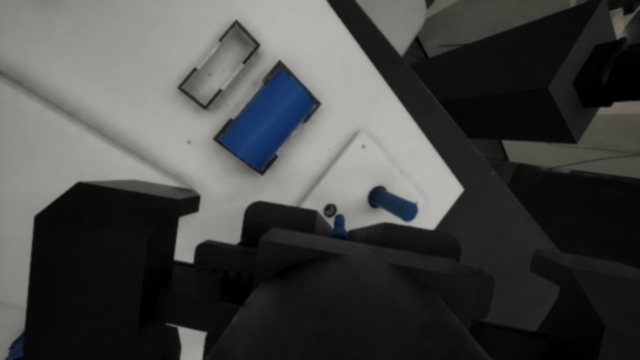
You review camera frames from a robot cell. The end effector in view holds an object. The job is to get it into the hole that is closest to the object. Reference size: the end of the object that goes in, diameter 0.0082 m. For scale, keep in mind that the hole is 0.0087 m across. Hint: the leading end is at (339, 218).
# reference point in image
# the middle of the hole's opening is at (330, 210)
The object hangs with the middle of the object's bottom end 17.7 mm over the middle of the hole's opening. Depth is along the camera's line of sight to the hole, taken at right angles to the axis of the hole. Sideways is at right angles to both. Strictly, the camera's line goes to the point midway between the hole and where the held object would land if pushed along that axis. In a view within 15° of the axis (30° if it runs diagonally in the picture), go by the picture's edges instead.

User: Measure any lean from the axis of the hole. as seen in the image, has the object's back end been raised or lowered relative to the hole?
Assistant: it's been lowered.
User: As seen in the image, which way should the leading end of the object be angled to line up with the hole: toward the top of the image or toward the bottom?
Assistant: bottom
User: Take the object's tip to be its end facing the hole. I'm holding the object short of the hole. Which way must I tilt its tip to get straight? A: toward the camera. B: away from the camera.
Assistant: A
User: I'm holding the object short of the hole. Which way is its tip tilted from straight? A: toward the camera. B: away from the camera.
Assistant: B
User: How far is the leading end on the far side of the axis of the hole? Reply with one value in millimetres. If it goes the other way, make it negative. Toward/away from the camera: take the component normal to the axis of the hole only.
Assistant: 0
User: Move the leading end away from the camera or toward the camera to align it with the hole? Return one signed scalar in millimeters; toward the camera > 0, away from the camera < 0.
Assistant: 0
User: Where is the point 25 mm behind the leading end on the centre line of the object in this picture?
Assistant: (338, 237)
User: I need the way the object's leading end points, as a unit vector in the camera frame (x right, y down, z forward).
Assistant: [0.12, -0.38, 0.92]
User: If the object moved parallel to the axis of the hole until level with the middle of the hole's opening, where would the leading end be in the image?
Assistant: (330, 210)
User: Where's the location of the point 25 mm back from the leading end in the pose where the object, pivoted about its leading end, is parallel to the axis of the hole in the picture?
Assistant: (355, 232)
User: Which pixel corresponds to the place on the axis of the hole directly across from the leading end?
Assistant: (338, 218)
